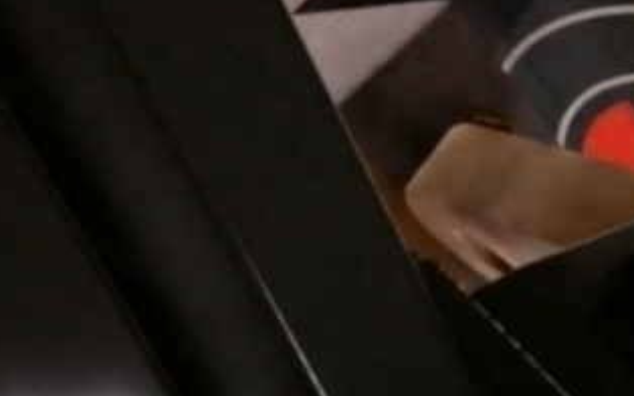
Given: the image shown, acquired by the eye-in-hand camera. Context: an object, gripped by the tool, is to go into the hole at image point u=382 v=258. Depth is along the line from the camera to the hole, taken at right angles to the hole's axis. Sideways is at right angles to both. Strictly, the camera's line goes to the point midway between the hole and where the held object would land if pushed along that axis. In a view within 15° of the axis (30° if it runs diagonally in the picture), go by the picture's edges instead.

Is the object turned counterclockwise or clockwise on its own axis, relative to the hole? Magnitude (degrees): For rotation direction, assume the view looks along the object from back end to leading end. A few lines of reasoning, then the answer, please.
Across its leading end, its midline runs from (431, 235) to (480, 169)
Matched to the hole, that would run from (428, 231) to (483, 172)
So it's rolled about 8° counterclockwise
So: Counterclockwise, 8°
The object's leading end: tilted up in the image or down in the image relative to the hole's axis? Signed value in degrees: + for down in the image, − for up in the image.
-3
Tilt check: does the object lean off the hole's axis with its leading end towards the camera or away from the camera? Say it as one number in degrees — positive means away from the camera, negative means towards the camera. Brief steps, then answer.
Leading end at (456, 201)
10 mm back along its center line: (513, 220)
If it were straight, that would be at (505, 212)
The difference has a component of 10.2 px away from the camera
At about 9.15 px/mm, that's 10.2 / 9.15 = 1.1 mm
Its back end leans asin(1.1 / 10) = 6° that way, so its leading end points towards the camera
So: -6
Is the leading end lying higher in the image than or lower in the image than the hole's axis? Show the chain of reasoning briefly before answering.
Leading end at (456, 201), hole at (382, 258)
Gap along the axis ≈ 6.3 mm
Pushed straight in, it lands at (429, 195)
Its miss has a component of 72.9 px up in the image
Scale that way ≈ 10.02 px/mm
Offset = 72.9 / 10.02 = 7.3 mm
So: Higher
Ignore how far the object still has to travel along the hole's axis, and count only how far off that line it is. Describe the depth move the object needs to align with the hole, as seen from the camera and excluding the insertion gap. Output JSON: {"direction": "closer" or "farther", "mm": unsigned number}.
{"direction": "closer", "mm": 3.0}
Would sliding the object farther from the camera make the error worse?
Yes
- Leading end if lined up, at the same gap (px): (407, 267)
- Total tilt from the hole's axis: 7°
